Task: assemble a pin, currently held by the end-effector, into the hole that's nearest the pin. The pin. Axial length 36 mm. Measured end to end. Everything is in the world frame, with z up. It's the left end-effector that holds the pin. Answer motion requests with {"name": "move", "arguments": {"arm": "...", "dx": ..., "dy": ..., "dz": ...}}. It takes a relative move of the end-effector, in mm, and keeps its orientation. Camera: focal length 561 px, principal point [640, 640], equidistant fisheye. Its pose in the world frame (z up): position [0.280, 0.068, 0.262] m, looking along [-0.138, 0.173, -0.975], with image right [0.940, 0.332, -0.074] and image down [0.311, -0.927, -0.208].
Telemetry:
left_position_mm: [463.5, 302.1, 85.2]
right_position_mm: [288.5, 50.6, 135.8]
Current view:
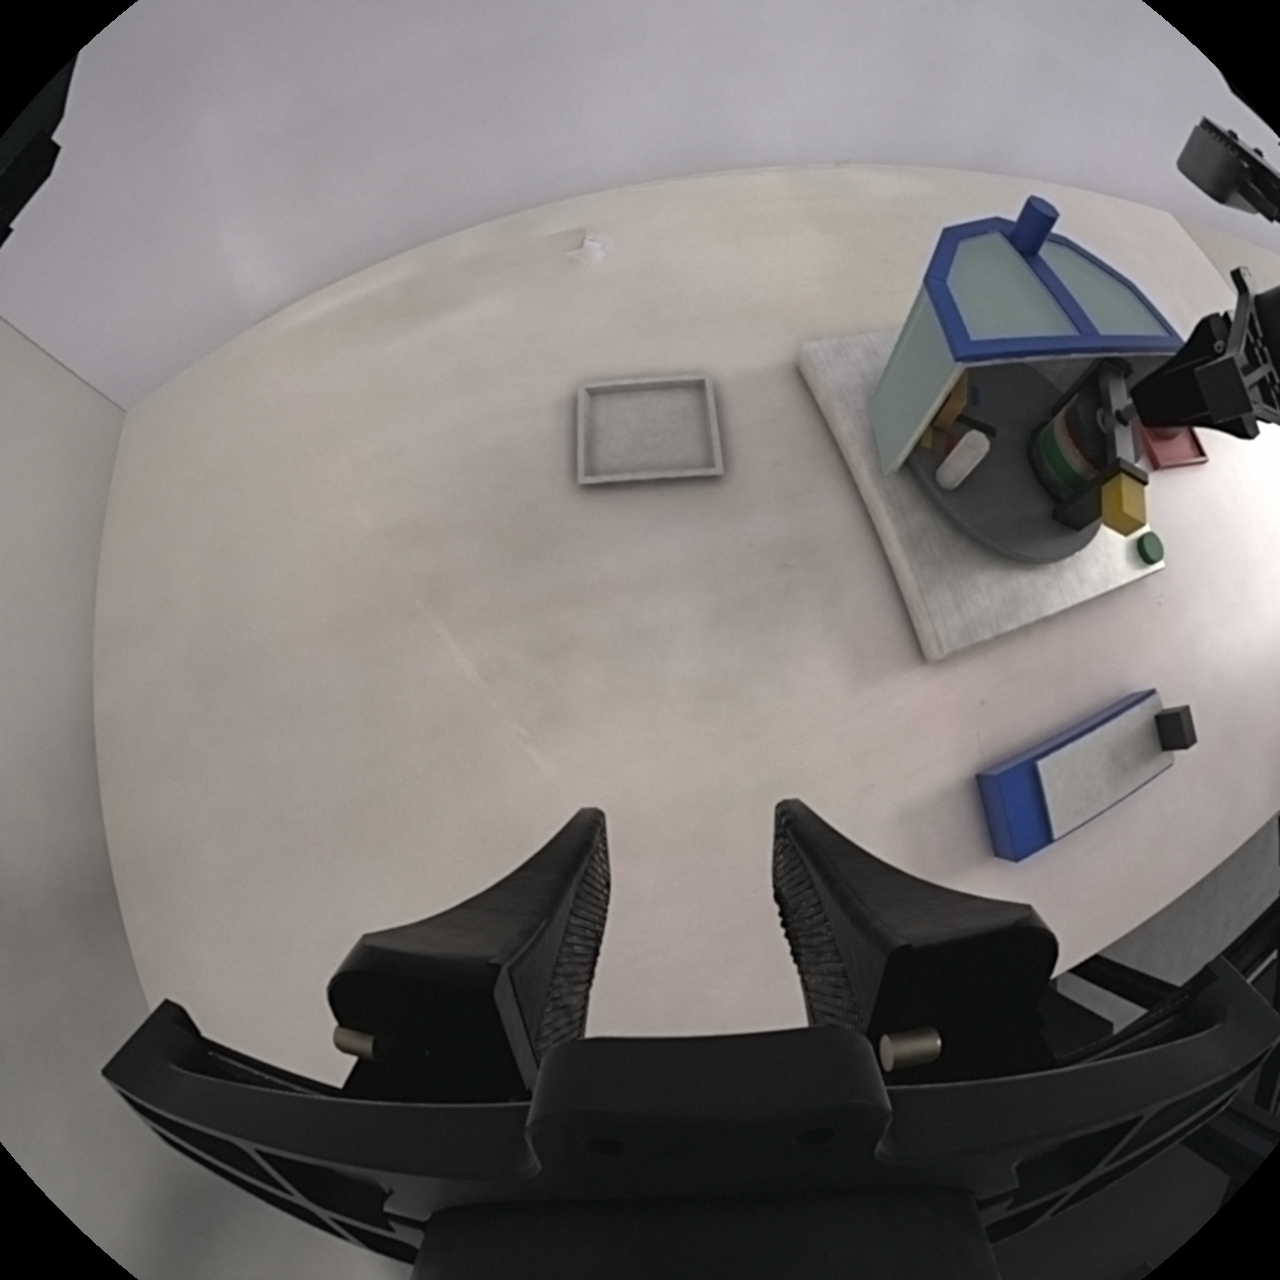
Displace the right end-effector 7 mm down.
{"name": "move", "arguments": {"arm": "right", "dx": 0.0, "dy": 0.0, "dz": -7.0}}
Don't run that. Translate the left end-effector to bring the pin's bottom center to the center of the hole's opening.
{"name": "move", "arguments": {"arm": "left", "dx": -0.2, "dy": 0.1, "dz": -2.3}}
